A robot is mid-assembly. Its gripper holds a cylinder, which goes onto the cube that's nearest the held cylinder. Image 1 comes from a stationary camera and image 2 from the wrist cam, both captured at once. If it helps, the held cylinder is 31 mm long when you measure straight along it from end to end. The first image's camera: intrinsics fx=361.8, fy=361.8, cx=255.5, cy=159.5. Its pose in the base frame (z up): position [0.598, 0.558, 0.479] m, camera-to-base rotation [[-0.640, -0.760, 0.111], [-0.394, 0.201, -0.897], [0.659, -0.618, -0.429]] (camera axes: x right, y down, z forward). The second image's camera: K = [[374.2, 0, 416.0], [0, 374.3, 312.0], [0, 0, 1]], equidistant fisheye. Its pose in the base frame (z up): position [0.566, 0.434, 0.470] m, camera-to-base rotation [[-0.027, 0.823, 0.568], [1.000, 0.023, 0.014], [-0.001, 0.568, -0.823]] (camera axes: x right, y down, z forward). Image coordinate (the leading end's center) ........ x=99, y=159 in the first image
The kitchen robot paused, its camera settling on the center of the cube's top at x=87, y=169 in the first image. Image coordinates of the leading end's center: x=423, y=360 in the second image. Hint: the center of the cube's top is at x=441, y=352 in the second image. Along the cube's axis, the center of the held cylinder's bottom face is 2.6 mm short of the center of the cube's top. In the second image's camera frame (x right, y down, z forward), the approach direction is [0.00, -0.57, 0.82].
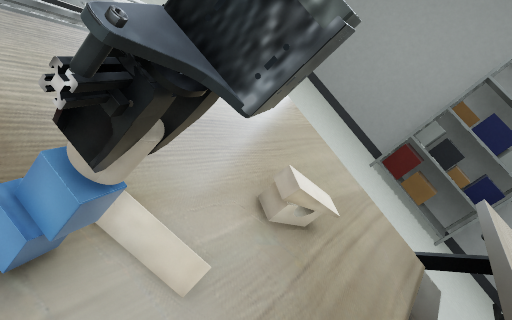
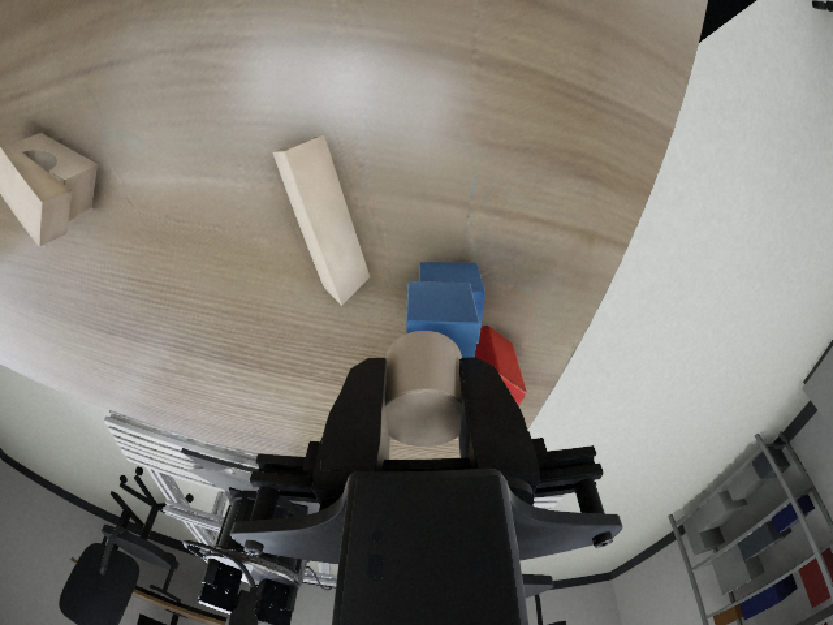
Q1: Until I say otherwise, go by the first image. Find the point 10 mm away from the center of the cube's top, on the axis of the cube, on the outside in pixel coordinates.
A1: x=97, y=155
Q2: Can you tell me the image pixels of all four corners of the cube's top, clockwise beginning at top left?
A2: x=39, y=150, x=92, y=139, x=129, y=186, x=80, y=204
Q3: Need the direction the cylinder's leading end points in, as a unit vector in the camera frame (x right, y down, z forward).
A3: [-0.68, 0.60, 0.43]
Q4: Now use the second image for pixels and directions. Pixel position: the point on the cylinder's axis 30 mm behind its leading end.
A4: x=424, y=420
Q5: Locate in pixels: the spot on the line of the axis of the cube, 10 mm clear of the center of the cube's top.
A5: x=442, y=369
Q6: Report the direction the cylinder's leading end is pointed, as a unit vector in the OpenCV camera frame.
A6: [0.00, -0.55, 0.84]
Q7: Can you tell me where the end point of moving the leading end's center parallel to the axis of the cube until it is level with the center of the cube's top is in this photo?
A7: x=423, y=355
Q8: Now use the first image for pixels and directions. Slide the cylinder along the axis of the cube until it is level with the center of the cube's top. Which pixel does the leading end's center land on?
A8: x=96, y=162
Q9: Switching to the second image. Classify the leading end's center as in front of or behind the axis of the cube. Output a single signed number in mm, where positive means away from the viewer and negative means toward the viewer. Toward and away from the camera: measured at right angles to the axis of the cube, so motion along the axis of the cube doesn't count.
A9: 1
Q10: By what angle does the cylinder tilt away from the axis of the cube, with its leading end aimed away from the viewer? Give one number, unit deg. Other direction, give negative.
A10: 1
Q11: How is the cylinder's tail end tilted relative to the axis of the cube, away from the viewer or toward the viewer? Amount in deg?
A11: Toward, 1°
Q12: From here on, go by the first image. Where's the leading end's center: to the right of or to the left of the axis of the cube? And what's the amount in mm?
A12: Right, 1 mm
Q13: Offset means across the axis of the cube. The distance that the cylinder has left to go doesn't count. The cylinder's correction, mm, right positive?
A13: -1 mm
